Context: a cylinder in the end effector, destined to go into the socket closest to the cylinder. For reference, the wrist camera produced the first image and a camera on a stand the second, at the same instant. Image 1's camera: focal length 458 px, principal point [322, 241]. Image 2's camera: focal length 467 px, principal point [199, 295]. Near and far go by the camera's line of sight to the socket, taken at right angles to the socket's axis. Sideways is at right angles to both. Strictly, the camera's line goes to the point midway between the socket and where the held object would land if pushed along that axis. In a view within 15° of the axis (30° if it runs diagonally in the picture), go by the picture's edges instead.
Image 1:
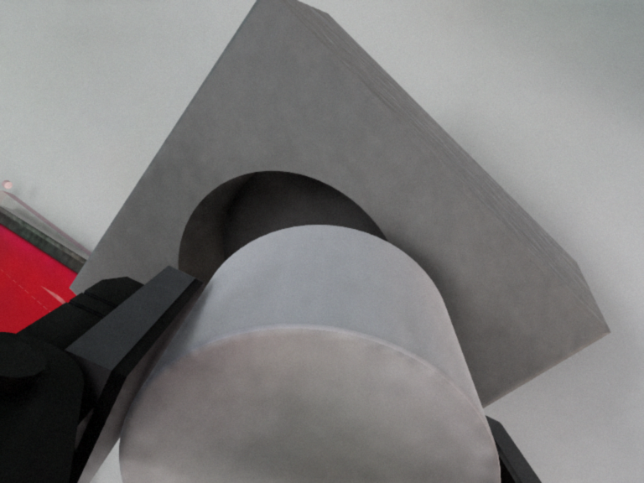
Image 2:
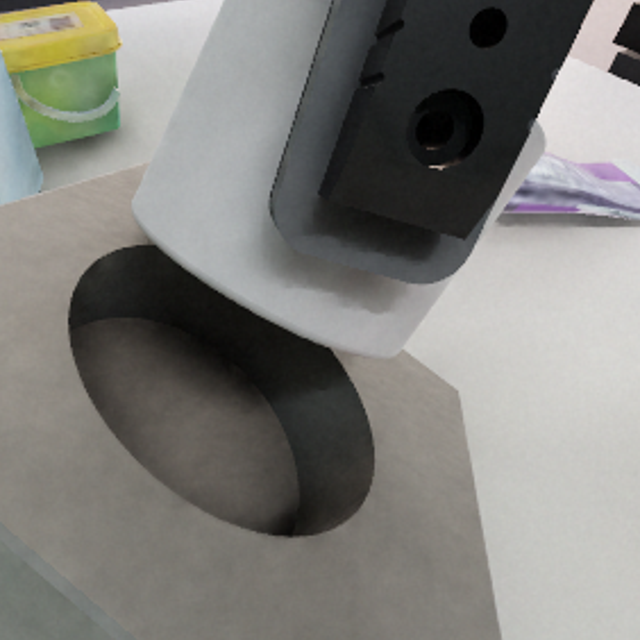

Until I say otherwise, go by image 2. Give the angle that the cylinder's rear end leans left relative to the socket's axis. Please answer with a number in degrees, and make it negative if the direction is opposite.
+8
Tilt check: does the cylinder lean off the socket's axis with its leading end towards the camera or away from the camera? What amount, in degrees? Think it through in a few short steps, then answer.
If it were straight, the cylinder would be seen about 65° from end-on
It's seen about 78° from end-on
Its rear end leans 78 - 65 = 13° away from the camera, so its leading end points towards the camera
Answer: towards, 13°
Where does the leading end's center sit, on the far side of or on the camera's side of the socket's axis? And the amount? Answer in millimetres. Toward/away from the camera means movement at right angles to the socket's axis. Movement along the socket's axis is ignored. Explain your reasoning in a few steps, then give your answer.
Image 2: leading end at [262, 273], socket at [235, 358]
Image 1: leading end at [322, 340], socket at [282, 292]
Let g be the gap along the axis, d the offset away from image 2's camera, and s the offset to the right in image 2
s ≈ -5.9 mm
In image 2 it looks 15.3 mm out along the axis: 0.82 g + 0.58 d + 0.03 s = 15.3
In image 1 it looks 13.2 mm across the axis (right is positive): 1.0 d - 0.06 s = 13.2
Solving: g = 9.8 mm, d = 12.8 mm
Answer: far side, 12.8 mm
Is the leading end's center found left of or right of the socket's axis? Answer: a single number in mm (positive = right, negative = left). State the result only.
-5.9
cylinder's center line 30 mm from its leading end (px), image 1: [309, 451]
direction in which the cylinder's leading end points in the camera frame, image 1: [0.07, -0.38, 0.92]
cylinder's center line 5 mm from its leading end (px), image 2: [276, 249]
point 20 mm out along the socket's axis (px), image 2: [306, 275]
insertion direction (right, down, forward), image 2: [-0.49, 0.69, 0.53]
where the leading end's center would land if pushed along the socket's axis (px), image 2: [234, 309]
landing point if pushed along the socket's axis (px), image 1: [335, 319]
